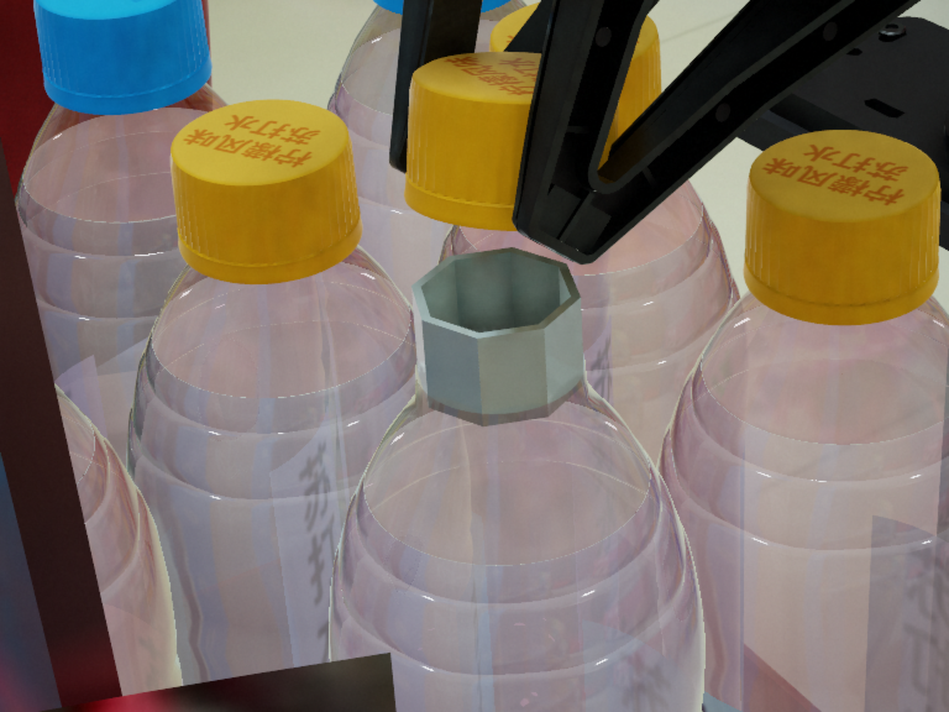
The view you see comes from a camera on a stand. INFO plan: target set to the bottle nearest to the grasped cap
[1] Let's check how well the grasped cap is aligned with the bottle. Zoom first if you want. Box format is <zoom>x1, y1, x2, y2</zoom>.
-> <zoom>320, 0, 690, 370</zoom>
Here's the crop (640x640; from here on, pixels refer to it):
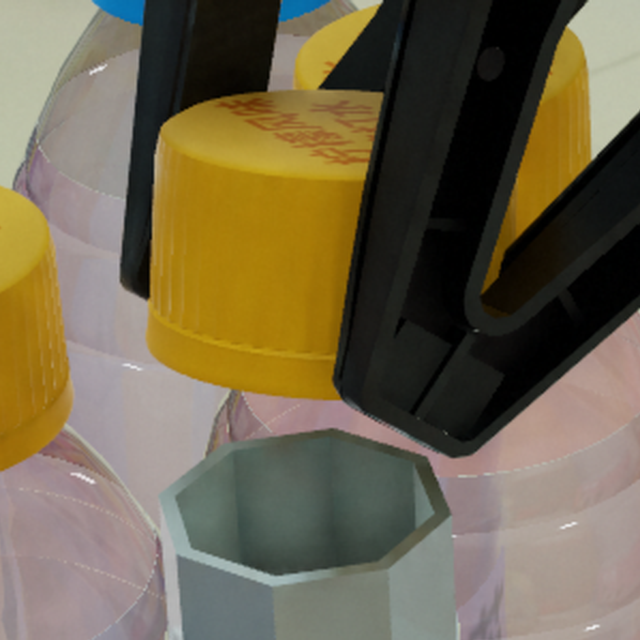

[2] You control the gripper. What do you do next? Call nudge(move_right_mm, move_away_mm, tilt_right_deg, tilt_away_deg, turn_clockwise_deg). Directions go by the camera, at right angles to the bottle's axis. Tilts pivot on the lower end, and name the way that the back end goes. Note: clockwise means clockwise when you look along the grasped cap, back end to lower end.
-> nudge(-3.0, -1.9, -5, -13, 0)

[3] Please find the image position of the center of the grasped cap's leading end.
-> (329, 345)

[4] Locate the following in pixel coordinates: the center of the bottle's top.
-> (303, 504)

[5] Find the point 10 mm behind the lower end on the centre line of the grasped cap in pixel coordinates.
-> (333, 231)

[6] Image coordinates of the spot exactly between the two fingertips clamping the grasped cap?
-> (294, 345)

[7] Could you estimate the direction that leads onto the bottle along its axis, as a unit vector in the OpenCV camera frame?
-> [0.06, 0.83, 0.55]

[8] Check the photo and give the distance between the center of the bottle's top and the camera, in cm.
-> 36.8 cm

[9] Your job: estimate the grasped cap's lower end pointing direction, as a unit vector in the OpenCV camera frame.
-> [-0.03, 0.94, 0.34]

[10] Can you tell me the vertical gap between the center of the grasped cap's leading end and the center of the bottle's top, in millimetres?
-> 15

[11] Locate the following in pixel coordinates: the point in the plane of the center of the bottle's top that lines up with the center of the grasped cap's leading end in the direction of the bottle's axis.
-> (337, 490)
